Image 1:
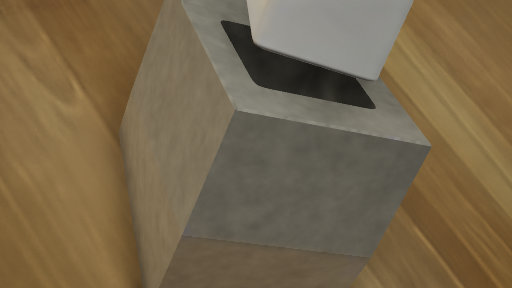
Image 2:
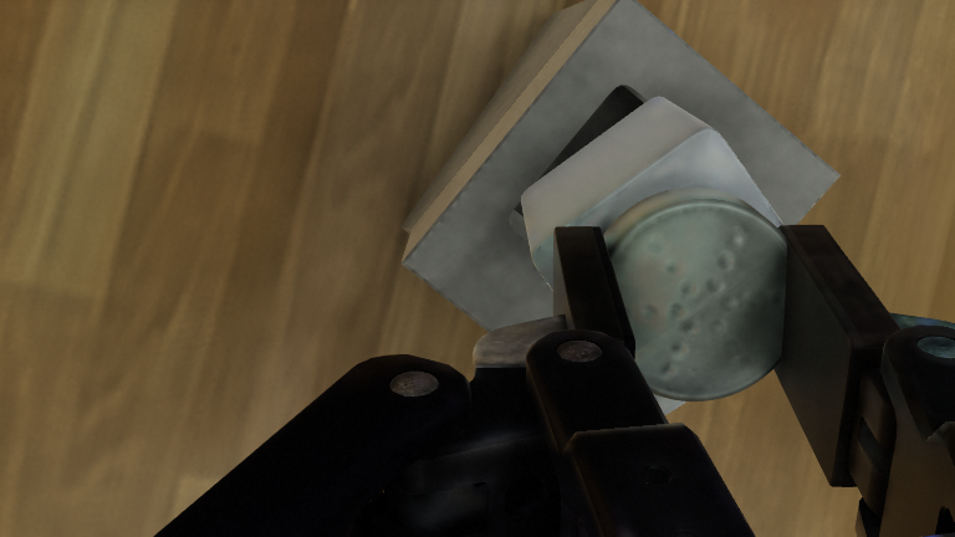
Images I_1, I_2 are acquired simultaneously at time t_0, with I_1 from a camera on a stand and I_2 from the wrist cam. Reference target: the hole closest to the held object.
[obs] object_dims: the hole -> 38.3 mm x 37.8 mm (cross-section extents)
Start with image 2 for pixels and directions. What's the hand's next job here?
Turn the held object 14° anticlockwise, as seen from its tail end. Then slide it straight in.
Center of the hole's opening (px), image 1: [296, 63]
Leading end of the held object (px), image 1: [307, 40]
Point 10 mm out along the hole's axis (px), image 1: [310, 32]
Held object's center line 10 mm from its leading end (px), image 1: [321, 8]
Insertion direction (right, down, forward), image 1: [-0.36, 0.81, 0.45]
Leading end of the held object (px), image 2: [638, 214]
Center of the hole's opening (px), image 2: [632, 209]
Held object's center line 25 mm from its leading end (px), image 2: [657, 242]
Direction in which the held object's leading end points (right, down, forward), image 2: [0.00, -0.24, 0.97]
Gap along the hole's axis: 8 mm
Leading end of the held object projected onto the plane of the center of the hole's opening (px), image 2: [633, 208]
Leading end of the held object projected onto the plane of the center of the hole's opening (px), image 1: [297, 64]
